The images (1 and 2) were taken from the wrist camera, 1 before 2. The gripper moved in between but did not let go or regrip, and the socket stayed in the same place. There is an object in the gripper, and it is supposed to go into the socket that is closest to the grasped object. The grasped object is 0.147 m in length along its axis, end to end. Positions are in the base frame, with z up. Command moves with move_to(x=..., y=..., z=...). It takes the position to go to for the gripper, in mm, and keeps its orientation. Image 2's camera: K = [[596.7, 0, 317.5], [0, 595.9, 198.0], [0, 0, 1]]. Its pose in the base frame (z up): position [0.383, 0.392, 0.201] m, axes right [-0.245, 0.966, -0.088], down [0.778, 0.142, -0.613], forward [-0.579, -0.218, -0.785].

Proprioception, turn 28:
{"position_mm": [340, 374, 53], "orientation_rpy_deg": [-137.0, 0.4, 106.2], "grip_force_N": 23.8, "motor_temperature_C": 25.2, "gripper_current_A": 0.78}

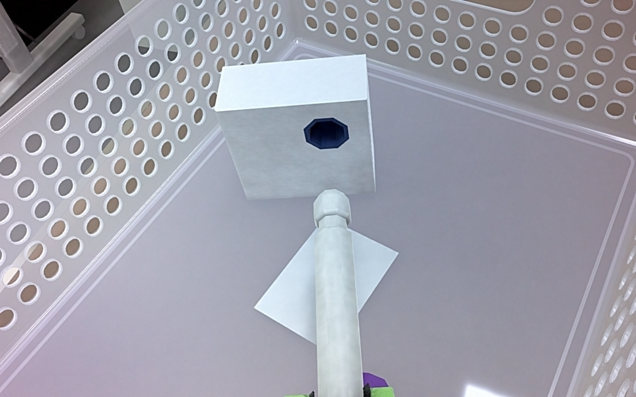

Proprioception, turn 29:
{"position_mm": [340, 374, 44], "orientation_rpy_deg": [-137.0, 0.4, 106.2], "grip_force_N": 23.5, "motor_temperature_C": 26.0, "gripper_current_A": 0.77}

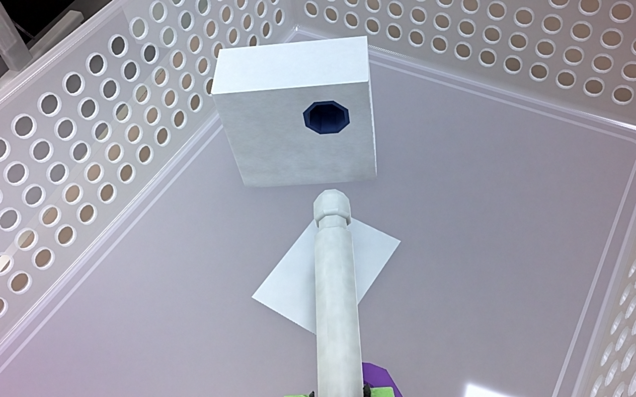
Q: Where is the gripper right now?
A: [340, 374, 44]
